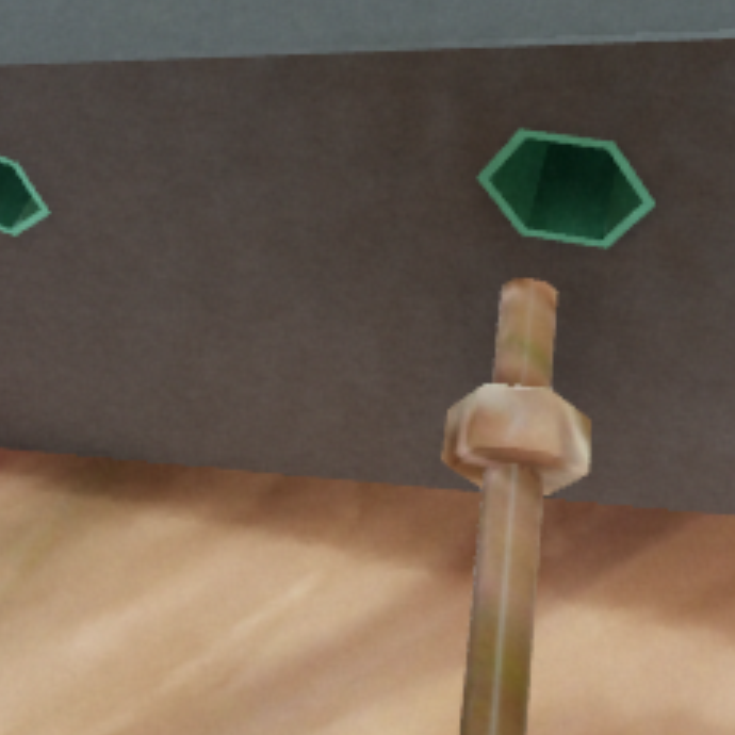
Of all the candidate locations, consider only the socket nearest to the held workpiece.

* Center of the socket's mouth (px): (565, 190)
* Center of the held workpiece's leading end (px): (529, 292)
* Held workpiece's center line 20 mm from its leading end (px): (508, 542)
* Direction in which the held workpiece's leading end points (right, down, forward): [0.12, -0.83, 0.55]
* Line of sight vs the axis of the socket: 49°
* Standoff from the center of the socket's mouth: 15.5 mm
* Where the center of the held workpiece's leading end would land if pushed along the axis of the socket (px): (563, 153)
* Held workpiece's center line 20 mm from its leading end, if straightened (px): (473, 517)
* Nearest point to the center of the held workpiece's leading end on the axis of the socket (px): (531, 329)

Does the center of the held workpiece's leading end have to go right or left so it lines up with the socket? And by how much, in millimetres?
Right, 0.9 mm

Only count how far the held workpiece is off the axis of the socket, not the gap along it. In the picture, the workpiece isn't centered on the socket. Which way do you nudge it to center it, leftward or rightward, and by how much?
Rightward, 0.9 mm

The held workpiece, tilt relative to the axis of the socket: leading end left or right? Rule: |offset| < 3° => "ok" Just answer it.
Left

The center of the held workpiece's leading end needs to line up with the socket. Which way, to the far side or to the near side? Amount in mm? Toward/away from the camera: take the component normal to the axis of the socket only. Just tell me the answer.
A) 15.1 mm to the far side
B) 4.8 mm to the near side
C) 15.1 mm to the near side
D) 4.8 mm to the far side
D

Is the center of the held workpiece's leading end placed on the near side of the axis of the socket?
Yes

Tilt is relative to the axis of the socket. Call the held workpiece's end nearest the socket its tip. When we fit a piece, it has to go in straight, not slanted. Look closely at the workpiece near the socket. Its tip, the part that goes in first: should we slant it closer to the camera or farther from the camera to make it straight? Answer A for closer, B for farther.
B
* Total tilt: 12°
